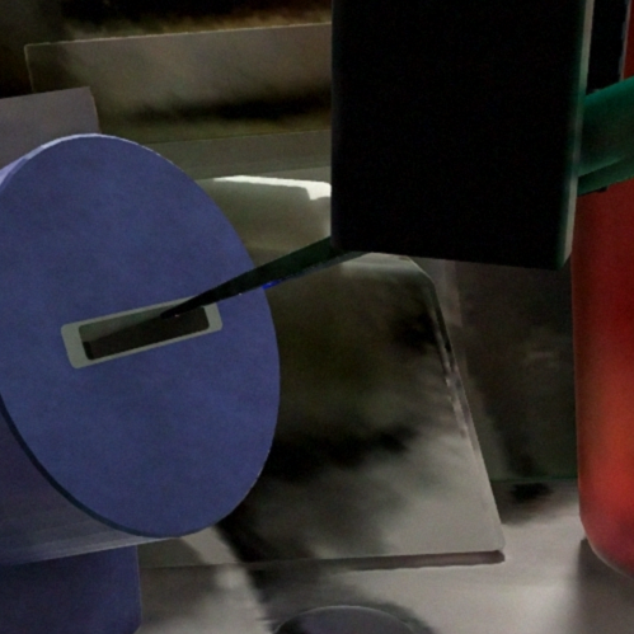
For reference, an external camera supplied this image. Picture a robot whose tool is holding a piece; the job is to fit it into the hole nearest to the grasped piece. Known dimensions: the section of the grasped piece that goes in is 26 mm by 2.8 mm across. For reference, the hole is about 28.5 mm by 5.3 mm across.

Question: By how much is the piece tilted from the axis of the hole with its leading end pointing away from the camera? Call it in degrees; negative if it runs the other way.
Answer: -6
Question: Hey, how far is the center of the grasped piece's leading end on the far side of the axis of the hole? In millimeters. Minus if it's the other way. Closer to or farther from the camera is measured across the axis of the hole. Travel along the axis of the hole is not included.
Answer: -4.4
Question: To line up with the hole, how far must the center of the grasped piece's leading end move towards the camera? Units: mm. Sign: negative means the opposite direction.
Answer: -4.4
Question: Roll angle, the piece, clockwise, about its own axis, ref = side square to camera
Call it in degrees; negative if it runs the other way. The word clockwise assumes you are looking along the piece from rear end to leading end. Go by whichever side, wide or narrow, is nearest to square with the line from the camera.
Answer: 3
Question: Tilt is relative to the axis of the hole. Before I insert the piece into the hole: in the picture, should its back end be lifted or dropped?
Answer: Dropped
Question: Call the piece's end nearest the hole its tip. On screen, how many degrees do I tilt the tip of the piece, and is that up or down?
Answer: 2°, up
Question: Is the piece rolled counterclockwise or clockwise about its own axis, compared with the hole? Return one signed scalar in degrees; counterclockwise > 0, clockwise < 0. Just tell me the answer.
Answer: 3
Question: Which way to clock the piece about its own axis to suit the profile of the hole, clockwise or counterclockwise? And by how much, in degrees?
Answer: clockwise, 3 degrees
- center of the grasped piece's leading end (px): (210, 302)
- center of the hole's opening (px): (148, 327)
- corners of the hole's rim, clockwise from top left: (77, 326), (201, 298), (210, 328), (87, 361)
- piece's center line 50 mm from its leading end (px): (551, 163)
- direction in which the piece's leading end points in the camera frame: [-0.75, 0.31, 0.59]
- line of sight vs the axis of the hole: 47 degrees
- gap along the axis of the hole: 17.2 mm
